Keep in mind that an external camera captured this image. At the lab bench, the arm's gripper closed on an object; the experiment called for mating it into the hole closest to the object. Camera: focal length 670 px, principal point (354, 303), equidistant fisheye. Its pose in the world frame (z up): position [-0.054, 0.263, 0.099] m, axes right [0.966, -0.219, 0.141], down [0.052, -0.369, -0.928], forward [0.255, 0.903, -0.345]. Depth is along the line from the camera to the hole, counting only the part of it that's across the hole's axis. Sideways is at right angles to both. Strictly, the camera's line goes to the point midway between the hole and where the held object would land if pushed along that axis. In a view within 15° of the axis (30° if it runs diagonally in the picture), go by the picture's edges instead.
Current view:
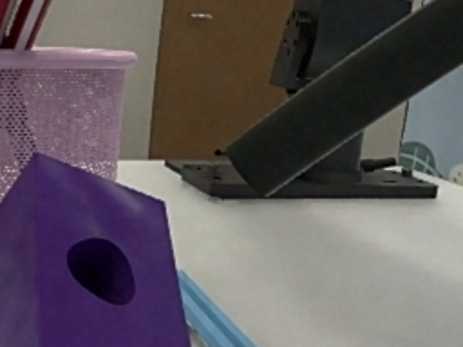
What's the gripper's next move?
Tilt the object's tail end 6° toward the top of the picture and 5° to the near side, pivoting on its leading end. Move the object 3.7 mm toward the top of the picture and 3.1 mm to the near side. Then push it straight in.
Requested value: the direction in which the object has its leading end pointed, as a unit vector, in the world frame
[-0.67, 0.31, -0.68]
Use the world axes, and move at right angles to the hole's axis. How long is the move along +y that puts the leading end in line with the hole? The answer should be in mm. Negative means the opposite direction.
-2.3
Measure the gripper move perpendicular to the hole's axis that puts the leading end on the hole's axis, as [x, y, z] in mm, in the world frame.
[-3.8, -2.3, 1.7]
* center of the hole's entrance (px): (103, 269)
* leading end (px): (249, 167)
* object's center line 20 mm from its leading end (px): (401, 60)
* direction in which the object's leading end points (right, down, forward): [-0.81, 0.48, 0.34]
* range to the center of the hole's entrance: 8.3 cm
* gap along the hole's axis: 22.2 mm
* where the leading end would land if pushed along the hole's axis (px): (135, 278)
